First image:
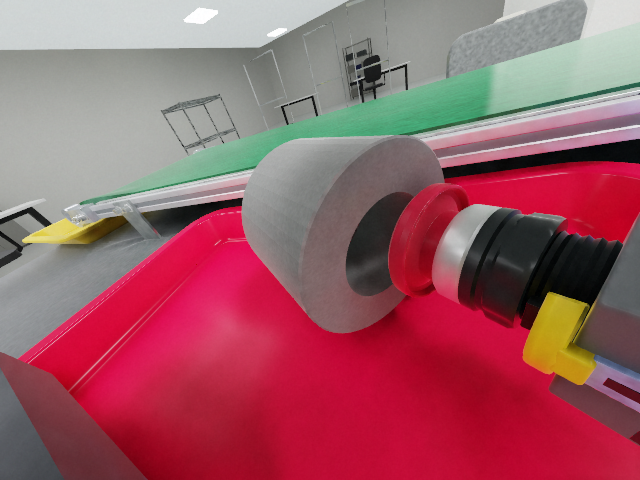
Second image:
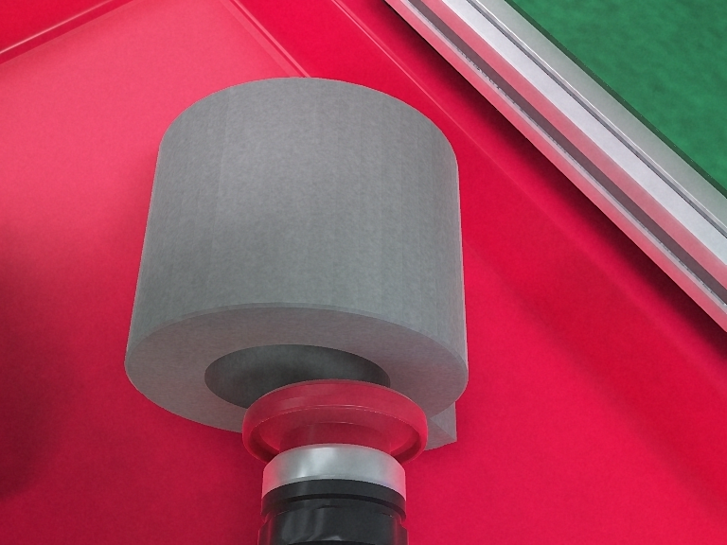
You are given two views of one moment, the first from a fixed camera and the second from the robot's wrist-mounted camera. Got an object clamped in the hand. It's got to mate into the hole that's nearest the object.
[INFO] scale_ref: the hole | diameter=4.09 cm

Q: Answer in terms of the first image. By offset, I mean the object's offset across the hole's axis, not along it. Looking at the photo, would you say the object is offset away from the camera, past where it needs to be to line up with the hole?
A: Yes

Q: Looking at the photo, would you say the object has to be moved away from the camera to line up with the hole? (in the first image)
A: No

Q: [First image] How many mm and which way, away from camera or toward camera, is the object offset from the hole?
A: 4.8 mm away from the camera.

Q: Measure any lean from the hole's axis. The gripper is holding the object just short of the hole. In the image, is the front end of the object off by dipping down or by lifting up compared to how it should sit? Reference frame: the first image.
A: down

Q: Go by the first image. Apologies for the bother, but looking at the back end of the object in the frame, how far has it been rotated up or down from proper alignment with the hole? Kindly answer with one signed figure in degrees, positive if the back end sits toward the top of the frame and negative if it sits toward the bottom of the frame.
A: +3°

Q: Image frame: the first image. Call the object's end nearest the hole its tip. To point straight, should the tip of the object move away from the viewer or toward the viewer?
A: toward

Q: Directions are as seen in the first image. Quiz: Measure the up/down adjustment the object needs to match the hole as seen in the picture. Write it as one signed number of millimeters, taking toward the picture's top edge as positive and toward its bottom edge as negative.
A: -7.2 mm

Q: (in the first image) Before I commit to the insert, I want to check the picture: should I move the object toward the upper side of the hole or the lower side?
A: Move it toward the lower side in the picture.

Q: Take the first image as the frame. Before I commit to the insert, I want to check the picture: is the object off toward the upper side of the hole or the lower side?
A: It's off toward the upper side in the picture.
